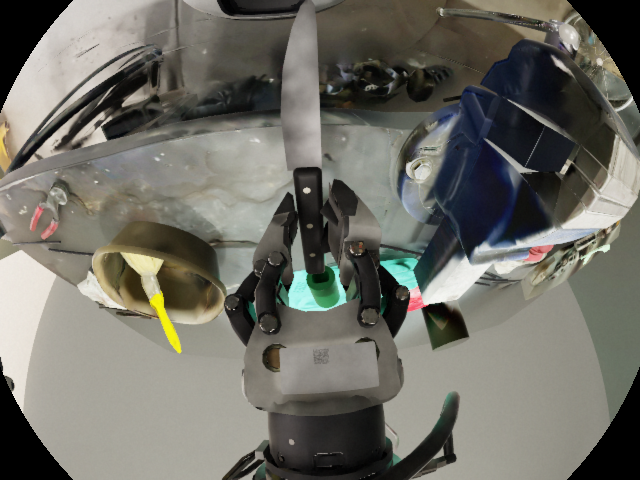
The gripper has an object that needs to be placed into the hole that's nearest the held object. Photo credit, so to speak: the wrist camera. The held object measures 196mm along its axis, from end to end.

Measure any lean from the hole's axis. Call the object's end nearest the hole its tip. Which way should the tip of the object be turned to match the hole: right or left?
Right
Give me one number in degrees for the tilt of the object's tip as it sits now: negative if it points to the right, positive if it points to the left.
+9°
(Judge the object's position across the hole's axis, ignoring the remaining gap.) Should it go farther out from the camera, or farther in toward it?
Farther out from the camera, 8.3 mm.
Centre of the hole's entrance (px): (320, 277)
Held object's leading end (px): (315, 270)
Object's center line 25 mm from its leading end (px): (313, 252)
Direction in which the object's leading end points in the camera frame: [0.03, 0.66, 0.75]
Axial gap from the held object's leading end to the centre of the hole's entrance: 28.2 mm
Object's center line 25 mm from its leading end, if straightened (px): (309, 254)
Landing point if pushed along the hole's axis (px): (320, 284)
